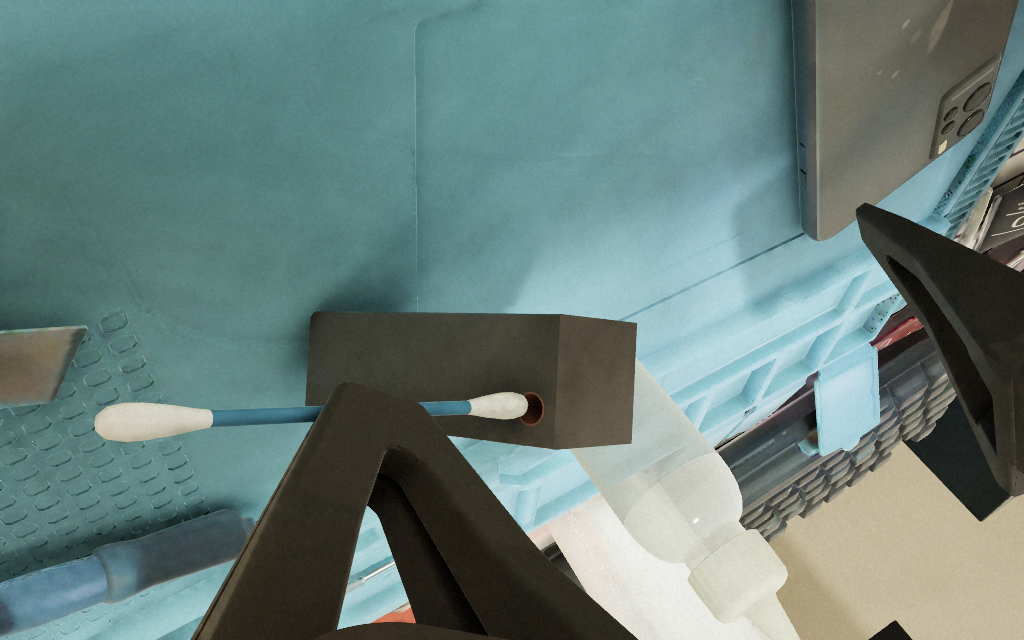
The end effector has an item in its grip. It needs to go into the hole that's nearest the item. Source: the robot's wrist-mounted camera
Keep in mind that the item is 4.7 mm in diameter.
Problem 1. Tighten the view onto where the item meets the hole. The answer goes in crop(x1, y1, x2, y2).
crop(390, 320, 570, 500)
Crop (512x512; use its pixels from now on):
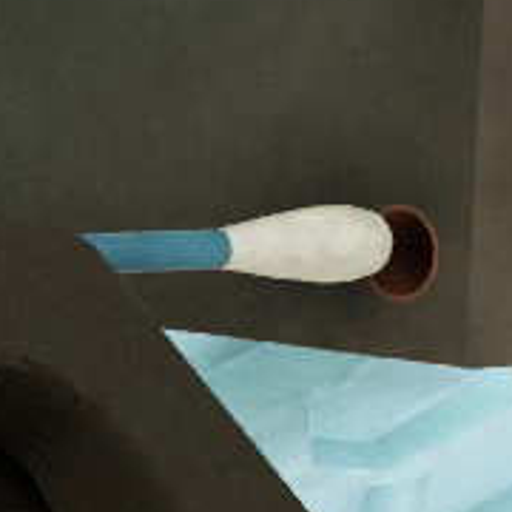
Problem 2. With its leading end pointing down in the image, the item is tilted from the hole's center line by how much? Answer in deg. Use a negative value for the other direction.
-1
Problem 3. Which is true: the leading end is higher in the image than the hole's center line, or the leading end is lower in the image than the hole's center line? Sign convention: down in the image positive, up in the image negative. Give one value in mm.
-0.7
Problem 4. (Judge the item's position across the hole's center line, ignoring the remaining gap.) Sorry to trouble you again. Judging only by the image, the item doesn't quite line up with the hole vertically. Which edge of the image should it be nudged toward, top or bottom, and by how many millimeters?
Bottom, 0.7 mm
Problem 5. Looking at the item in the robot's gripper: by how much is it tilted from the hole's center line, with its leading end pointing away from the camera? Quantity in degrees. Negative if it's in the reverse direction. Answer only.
-4
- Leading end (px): [382, 241]
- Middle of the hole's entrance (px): [399, 252]
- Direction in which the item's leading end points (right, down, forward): [0.68, 0.04, 0.73]
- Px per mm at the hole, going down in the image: 15.7
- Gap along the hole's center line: 1.7 mm
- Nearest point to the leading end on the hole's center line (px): [382, 253]
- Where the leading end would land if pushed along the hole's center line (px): [399, 241]
